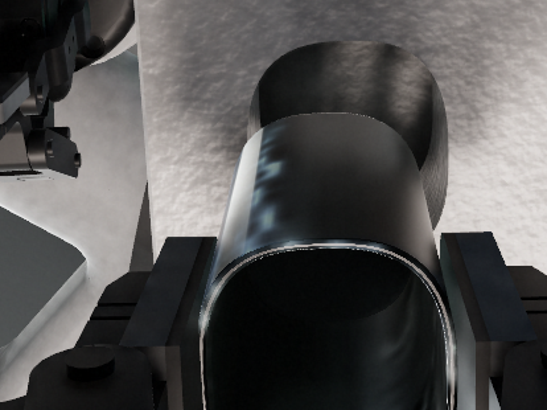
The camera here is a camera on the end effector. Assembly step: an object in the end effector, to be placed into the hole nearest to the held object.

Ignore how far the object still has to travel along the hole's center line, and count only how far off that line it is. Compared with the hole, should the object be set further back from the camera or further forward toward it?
Further forward
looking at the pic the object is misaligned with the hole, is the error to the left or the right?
to the left
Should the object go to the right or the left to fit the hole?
It should go to the right.
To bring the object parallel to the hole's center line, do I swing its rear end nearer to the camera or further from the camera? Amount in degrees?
nearer, 1.4°
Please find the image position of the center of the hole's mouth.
[348, 156]
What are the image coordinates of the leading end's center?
[327, 219]
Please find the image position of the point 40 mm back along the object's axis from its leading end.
[327, 342]
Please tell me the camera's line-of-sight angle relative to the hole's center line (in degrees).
18.8°
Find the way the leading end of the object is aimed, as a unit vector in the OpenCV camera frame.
[0.02, -0.28, 0.96]
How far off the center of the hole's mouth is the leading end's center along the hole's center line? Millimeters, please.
2.2 mm
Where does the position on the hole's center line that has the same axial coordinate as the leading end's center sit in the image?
[348, 161]
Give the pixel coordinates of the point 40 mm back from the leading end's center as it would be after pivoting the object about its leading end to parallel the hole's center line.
[326, 335]
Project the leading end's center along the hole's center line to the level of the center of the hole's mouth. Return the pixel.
[327, 214]
